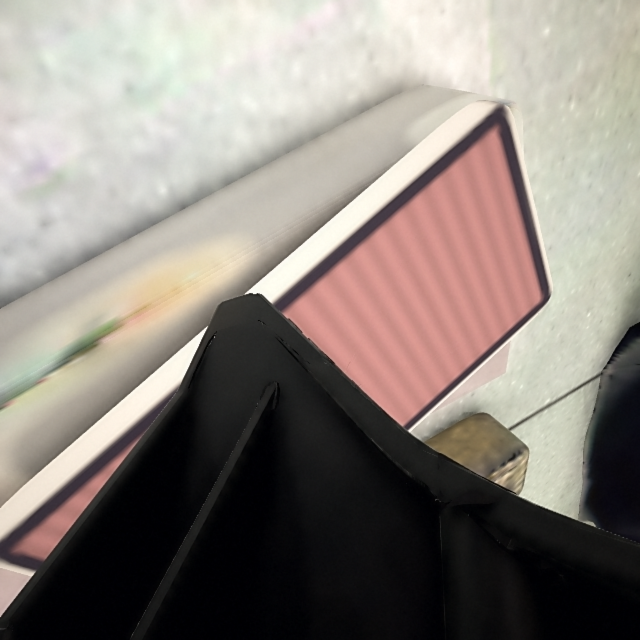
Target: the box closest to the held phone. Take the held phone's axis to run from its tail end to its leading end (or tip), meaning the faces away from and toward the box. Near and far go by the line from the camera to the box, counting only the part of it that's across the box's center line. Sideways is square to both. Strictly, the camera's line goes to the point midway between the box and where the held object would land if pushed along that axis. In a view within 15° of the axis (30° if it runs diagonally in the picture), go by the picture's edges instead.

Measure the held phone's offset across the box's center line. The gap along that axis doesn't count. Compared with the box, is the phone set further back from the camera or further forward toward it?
Further back
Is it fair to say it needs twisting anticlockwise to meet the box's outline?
No
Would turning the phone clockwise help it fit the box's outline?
Yes.
